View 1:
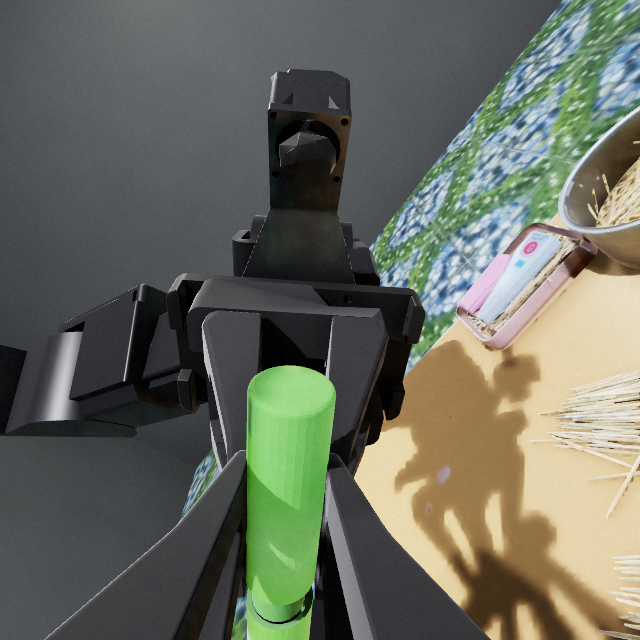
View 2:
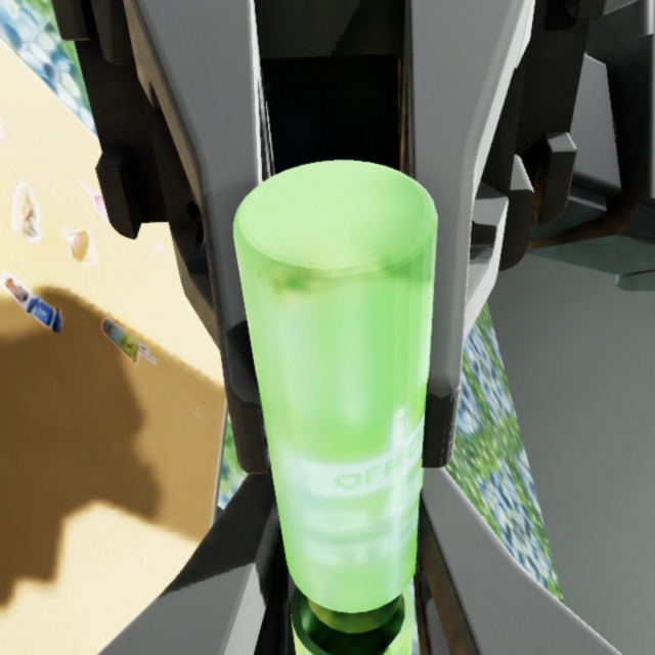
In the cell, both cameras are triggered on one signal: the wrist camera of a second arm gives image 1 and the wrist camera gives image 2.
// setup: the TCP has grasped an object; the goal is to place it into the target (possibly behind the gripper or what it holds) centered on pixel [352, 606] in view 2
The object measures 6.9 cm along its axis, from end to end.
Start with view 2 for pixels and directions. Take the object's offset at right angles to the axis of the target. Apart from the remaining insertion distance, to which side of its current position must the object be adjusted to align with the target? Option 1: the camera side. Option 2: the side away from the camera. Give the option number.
1

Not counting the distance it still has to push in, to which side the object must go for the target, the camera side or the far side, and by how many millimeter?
To the camera side, 1.8 mm.
